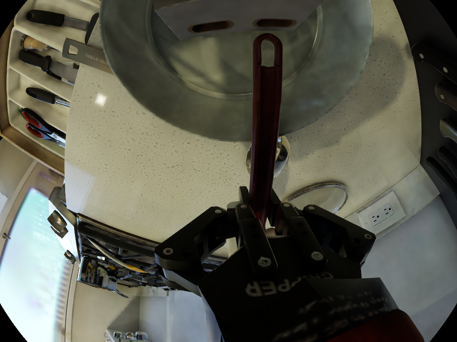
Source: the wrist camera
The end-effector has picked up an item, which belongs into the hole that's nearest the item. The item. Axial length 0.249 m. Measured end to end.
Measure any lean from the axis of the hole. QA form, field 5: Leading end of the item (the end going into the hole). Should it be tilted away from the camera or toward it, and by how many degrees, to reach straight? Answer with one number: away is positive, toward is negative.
3°

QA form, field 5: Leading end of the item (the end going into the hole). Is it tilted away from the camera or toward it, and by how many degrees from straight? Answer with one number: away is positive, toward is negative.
-3°

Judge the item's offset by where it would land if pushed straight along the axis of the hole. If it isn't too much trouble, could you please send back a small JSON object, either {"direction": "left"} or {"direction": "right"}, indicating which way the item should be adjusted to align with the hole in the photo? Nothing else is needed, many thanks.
{"direction": "right"}

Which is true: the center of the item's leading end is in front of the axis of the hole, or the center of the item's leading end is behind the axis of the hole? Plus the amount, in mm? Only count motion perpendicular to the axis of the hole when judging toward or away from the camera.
Behind, 10.5 mm

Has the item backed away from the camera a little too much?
Yes

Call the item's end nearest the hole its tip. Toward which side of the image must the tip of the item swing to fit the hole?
Left

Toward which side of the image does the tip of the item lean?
Right
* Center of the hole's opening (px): [274, 23]
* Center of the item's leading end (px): [267, 33]
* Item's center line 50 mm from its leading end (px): [266, 103]
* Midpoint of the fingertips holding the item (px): [254, 195]
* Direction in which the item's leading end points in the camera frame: [0.00, -0.90, -0.43]
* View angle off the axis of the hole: 66°
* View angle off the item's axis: 72°
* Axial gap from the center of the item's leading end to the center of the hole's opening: 3.0 mm
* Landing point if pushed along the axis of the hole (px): [267, 29]
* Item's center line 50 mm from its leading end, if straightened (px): [276, 104]
